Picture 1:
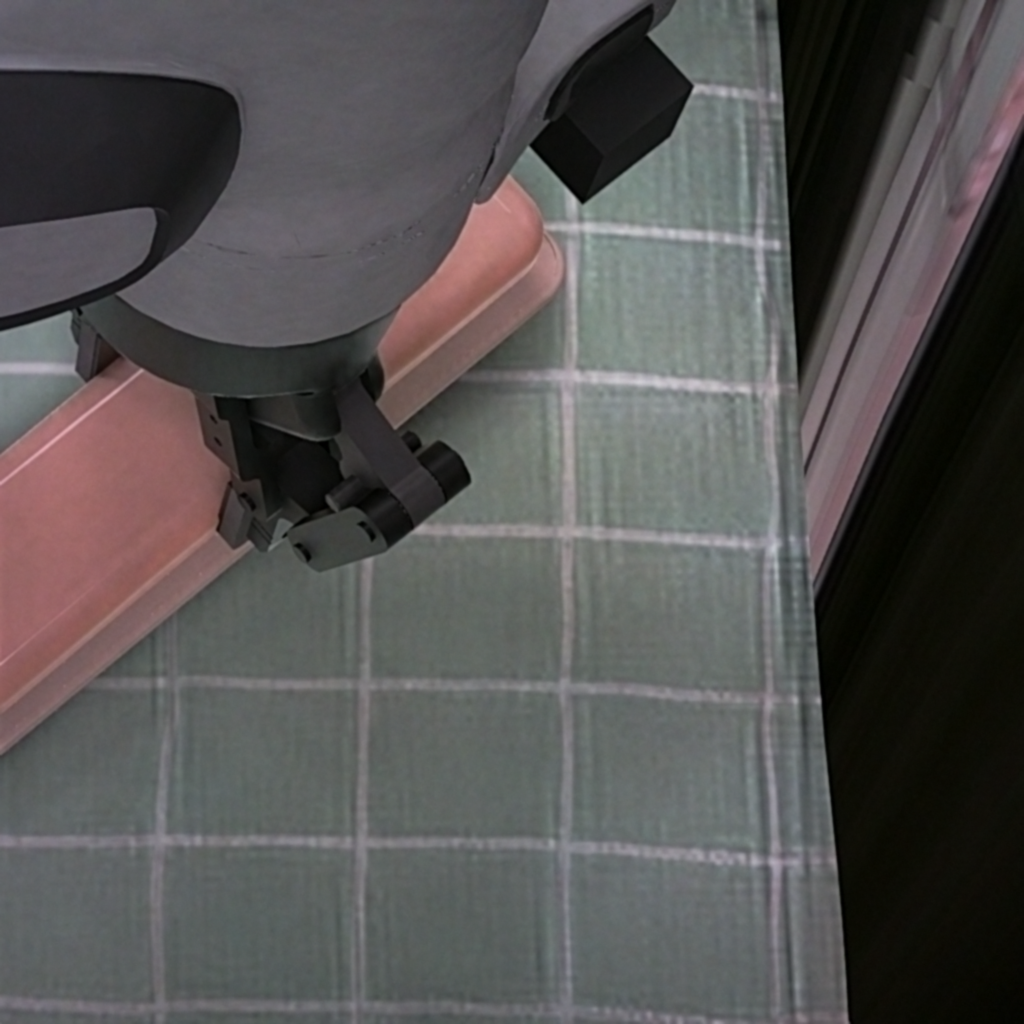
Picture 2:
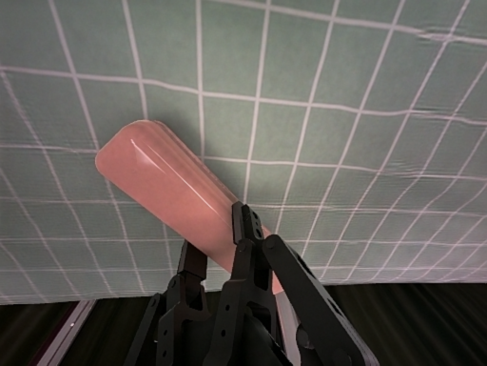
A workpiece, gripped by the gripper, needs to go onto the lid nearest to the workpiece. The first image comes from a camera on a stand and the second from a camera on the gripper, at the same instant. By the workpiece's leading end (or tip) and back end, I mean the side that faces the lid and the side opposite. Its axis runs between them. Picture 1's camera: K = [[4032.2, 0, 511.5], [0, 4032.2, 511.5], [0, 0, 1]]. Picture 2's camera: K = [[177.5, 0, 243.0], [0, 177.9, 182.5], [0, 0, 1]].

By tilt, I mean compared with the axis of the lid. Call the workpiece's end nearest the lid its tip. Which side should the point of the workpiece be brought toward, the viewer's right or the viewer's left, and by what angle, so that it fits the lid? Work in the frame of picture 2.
The viewer's left, 3.8°
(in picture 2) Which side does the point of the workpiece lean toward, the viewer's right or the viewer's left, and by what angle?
The viewer's right, 3.8°
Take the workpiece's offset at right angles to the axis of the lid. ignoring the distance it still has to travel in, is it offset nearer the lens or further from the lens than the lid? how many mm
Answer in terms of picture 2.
nearer the lens, 5.5 mm
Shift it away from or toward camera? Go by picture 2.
Away
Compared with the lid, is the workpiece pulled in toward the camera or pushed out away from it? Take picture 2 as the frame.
Pulled in
